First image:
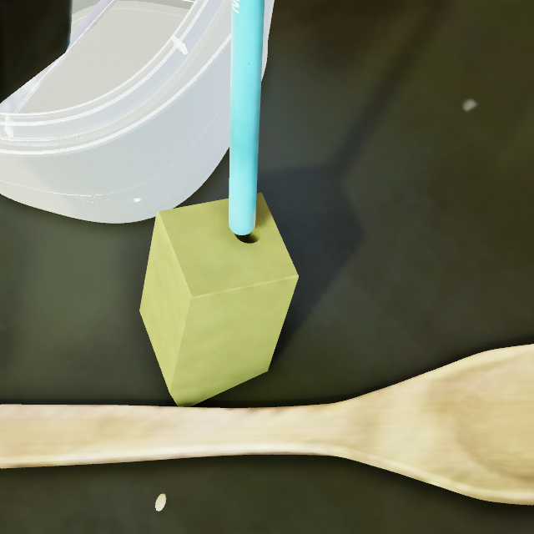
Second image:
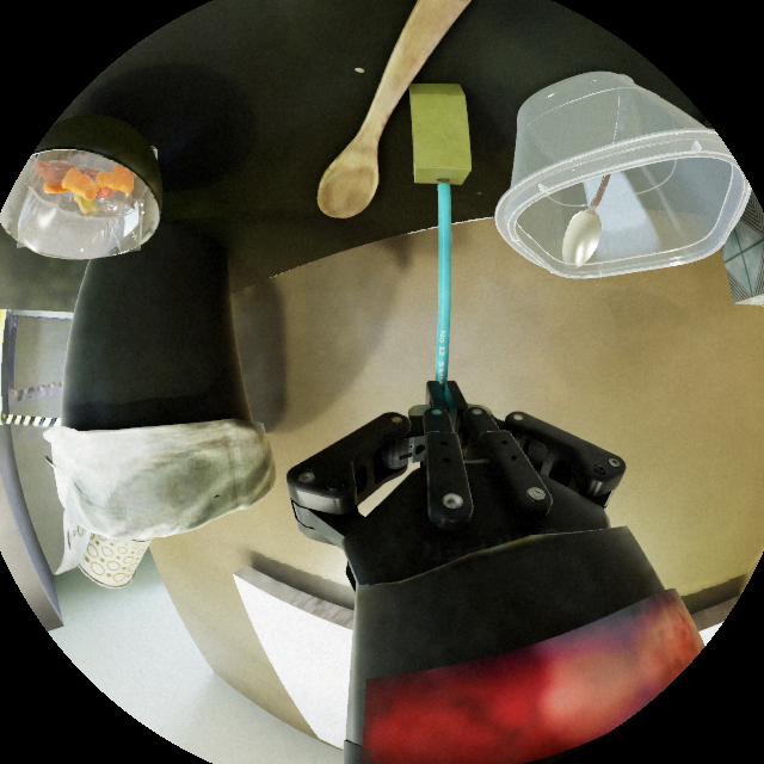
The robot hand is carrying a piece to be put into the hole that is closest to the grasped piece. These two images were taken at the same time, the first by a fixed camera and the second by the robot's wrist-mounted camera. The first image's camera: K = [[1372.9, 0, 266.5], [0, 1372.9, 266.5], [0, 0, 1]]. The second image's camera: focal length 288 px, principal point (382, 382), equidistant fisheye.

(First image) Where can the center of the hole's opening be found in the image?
(247, 231)
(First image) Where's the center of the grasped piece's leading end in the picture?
(241, 225)
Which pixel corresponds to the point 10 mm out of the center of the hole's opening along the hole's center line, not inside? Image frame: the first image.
(253, 209)
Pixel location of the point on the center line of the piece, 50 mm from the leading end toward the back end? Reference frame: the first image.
(245, 112)
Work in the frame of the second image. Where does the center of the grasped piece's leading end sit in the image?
(443, 184)
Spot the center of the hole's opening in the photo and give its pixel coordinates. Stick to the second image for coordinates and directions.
(443, 179)
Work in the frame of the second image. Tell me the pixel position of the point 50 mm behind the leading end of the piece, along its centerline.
(445, 264)
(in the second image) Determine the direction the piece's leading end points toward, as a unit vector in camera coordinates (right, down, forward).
[0.01, -0.97, -0.25]
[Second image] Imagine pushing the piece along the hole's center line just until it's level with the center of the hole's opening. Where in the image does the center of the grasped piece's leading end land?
(443, 178)
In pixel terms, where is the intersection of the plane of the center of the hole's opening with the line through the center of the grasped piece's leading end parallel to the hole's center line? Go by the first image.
(239, 233)
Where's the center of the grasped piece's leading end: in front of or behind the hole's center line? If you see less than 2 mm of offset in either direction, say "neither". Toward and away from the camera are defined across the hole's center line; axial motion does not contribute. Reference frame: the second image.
in front
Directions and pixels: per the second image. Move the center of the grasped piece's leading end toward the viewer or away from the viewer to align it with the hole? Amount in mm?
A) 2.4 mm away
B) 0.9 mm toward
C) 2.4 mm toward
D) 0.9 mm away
A
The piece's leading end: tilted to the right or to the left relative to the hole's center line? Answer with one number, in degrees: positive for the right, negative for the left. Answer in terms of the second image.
0
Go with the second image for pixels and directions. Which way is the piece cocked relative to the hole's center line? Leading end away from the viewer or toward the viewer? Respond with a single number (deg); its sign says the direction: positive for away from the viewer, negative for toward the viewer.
9
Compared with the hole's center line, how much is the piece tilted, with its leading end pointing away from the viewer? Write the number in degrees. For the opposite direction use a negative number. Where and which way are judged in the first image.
6
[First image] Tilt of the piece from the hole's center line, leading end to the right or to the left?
right
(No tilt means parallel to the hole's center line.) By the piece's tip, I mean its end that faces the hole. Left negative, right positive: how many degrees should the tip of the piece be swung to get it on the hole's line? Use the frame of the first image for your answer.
-7°
